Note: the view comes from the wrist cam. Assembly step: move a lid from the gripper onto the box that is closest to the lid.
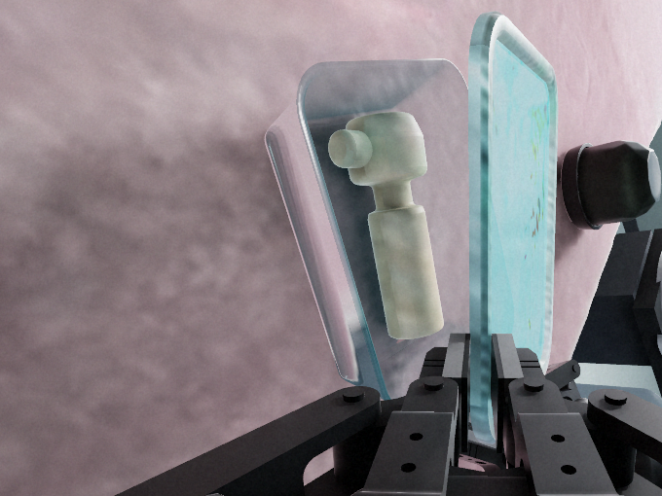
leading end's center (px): (516, 234)
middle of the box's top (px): (432, 227)
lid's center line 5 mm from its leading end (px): (528, 234)
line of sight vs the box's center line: 51.0°
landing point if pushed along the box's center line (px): (444, 243)
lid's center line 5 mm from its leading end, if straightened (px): (527, 232)
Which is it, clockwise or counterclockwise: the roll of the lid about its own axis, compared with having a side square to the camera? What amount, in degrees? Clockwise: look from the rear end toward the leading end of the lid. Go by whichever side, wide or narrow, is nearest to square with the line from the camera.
counterclockwise, 4.5°
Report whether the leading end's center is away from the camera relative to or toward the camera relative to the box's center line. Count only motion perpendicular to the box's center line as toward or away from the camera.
away
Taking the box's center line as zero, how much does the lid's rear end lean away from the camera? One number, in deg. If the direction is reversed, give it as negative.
14.0
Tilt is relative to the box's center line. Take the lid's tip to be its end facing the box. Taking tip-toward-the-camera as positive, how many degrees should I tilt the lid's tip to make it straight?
-14.0 degrees
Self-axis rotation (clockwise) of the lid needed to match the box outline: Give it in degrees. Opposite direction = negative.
-8.0
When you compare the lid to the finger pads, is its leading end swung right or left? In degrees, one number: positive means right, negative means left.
-70.1
